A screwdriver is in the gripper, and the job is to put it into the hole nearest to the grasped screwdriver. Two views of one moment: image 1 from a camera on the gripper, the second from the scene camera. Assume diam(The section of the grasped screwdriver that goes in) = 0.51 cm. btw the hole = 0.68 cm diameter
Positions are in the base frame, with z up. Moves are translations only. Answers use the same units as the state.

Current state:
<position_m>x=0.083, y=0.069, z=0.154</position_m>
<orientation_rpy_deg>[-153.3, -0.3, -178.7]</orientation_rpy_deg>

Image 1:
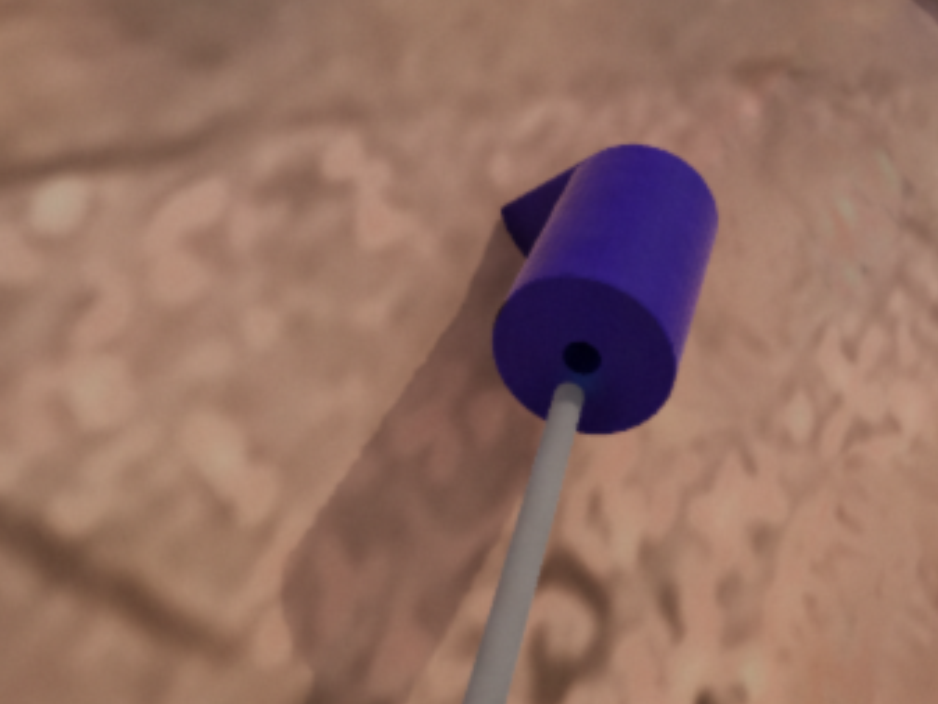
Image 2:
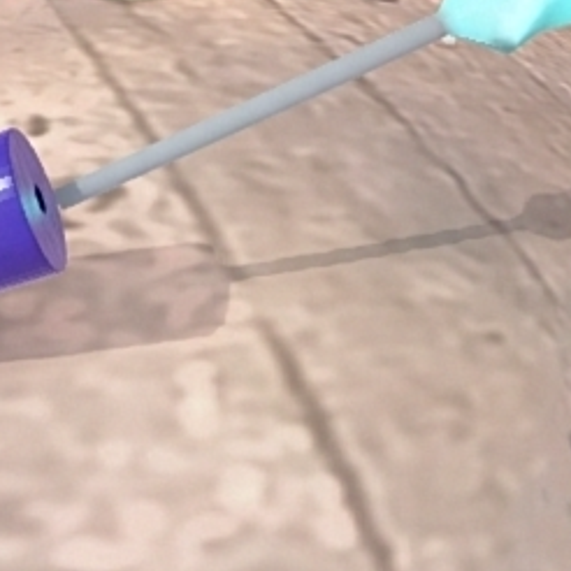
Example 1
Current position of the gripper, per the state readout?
x=0.083, y=0.069, z=0.154
